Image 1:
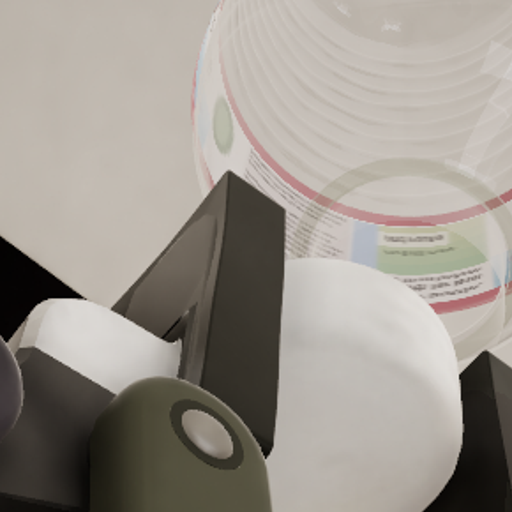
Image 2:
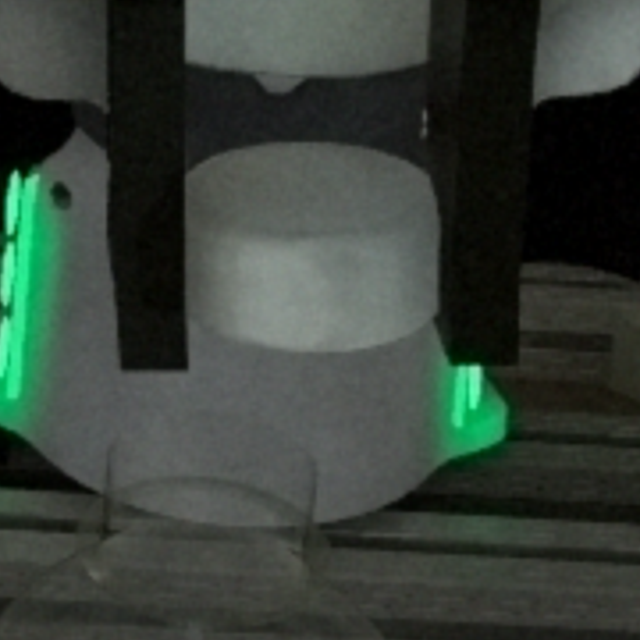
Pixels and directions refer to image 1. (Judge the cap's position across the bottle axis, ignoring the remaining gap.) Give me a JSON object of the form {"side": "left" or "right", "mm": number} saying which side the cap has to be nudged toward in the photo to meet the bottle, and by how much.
{"side": "right", "mm": 8.5}
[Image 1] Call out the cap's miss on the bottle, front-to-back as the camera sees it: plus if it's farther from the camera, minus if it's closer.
-1.7 mm
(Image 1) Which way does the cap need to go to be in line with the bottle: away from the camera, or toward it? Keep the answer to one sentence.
It needs to go away from the camera.
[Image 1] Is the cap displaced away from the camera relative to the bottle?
No
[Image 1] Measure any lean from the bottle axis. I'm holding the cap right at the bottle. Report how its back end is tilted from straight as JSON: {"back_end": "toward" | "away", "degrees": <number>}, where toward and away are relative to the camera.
{"back_end": "away", "degrees": 2.1}
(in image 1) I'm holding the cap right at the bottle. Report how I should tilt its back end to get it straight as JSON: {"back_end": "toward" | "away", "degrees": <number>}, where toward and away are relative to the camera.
{"back_end": "toward", "degrees": 2.1}
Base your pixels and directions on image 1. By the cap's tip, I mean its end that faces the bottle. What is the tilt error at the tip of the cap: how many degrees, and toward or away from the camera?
2.1° toward the camera
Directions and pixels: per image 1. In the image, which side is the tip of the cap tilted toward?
Left
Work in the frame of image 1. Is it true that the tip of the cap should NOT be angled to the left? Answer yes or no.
yes
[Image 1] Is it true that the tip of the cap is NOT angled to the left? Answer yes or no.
no
